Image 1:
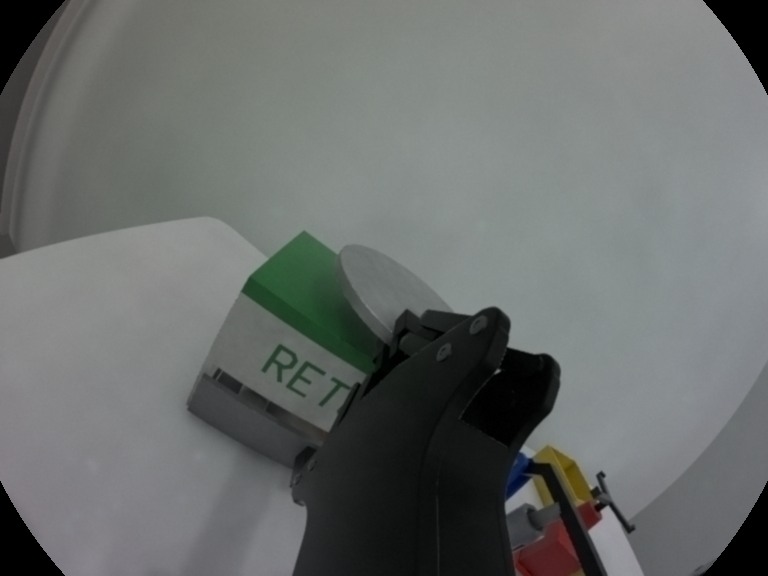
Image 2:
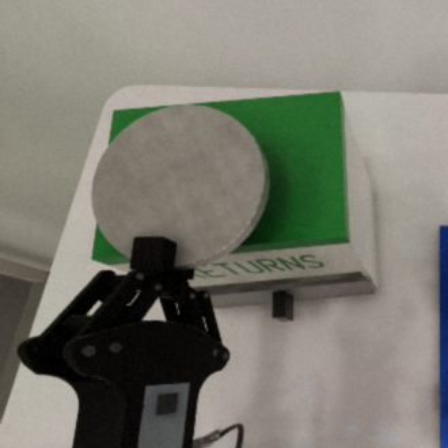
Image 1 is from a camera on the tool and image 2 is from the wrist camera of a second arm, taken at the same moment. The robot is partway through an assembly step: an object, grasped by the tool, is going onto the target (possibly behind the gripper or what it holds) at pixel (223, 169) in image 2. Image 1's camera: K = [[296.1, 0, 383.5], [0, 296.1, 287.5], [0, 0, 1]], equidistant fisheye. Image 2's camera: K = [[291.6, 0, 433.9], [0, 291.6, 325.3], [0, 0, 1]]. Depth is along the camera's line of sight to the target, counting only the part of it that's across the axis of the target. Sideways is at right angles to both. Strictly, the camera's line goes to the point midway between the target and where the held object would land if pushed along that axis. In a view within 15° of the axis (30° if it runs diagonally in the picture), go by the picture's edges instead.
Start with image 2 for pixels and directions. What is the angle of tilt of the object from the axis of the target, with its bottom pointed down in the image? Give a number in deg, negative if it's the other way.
-4
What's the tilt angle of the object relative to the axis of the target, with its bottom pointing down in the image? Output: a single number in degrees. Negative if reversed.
-4
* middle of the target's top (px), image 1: [386, 318]
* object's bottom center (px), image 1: [410, 310]
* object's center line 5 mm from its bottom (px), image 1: [416, 304]
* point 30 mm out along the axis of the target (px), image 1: [414, 286]
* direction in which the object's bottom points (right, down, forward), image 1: [-0.61, 0.72, 0.33]
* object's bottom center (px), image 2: [186, 188]
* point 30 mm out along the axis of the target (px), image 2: [188, 134]
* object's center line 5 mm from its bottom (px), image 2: [178, 183]
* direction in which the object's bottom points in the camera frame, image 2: [0.02, 0.13, 0.99]
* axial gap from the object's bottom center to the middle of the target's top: 24 mm
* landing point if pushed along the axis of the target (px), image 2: [215, 211]
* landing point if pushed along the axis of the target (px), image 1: [384, 340]
